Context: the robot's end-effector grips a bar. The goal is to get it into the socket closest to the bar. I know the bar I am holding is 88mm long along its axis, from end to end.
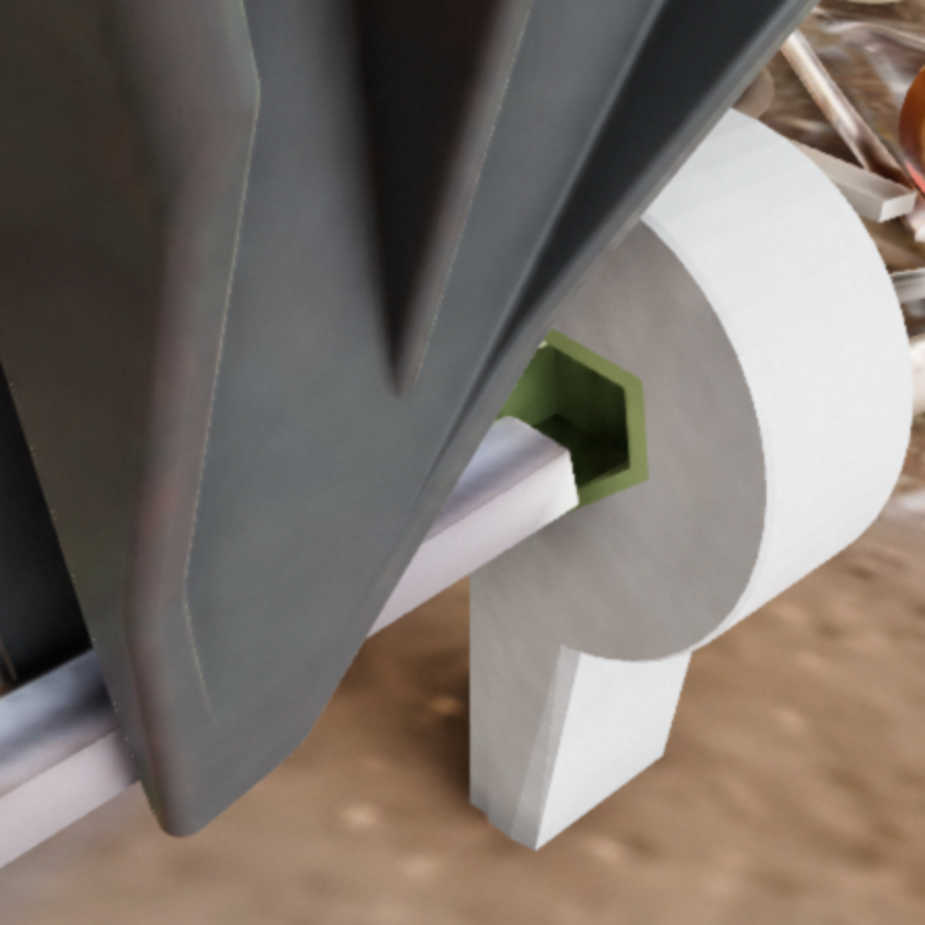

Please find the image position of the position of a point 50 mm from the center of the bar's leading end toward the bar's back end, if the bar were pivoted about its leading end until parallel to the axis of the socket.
[28, 724]
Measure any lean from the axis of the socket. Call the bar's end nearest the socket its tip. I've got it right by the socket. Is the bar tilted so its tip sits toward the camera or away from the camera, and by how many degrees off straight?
Tip toward the camera, 2°
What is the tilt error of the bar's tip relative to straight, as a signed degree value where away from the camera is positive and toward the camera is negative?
-2°
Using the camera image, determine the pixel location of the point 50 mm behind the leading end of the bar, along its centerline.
[35, 755]
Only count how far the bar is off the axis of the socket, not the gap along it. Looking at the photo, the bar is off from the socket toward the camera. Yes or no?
No
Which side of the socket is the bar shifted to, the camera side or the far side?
The far side, 2.5 mm.
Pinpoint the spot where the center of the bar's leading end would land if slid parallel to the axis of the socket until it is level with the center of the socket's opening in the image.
[547, 453]
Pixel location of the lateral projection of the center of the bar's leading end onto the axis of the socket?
[530, 432]
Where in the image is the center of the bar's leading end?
[526, 464]
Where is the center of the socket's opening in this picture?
[552, 421]
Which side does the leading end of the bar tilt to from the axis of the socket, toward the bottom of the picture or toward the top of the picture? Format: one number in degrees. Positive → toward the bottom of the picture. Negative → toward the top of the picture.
-2
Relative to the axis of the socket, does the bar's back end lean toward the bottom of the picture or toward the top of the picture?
down
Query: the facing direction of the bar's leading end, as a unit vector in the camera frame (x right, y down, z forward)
[0.60, -0.44, 0.67]
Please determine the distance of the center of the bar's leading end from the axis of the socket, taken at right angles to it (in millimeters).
3.4 mm
